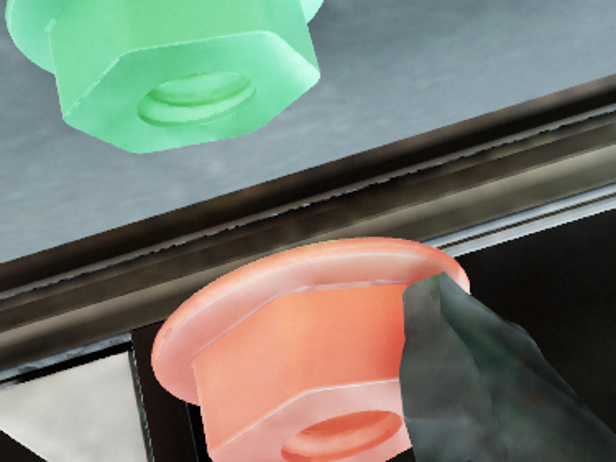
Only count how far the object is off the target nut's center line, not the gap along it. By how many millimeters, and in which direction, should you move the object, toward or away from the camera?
12 mm toward the camera
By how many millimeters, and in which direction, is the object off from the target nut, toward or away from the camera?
12 mm away from the camera
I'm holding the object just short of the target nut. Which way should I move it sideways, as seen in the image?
Left.
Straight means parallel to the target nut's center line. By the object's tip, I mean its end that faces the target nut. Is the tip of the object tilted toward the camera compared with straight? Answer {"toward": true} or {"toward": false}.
{"toward": false}
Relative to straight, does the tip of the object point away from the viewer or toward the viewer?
away
